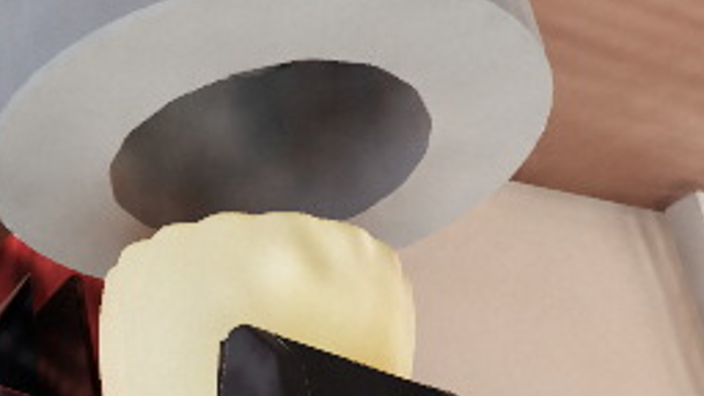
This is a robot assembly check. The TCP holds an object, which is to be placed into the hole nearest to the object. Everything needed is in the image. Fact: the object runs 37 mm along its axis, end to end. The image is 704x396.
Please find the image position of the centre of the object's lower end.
(262, 283)
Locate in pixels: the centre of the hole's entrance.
(275, 158)
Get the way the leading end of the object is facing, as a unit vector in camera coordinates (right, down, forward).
[0.01, -0.84, 0.54]
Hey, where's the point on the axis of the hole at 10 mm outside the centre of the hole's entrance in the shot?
(292, 247)
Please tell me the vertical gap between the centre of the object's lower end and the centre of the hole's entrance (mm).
9
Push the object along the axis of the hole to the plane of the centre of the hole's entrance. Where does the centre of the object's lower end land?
(249, 208)
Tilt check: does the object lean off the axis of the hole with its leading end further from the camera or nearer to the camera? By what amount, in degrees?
2° further
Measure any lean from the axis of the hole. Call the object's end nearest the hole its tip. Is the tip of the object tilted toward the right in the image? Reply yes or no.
yes
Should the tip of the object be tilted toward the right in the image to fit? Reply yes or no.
no
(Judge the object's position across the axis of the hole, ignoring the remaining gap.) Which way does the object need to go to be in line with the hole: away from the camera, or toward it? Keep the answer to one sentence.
It needs to go toward the camera.
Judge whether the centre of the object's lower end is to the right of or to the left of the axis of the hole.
left
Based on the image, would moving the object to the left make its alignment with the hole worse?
Yes
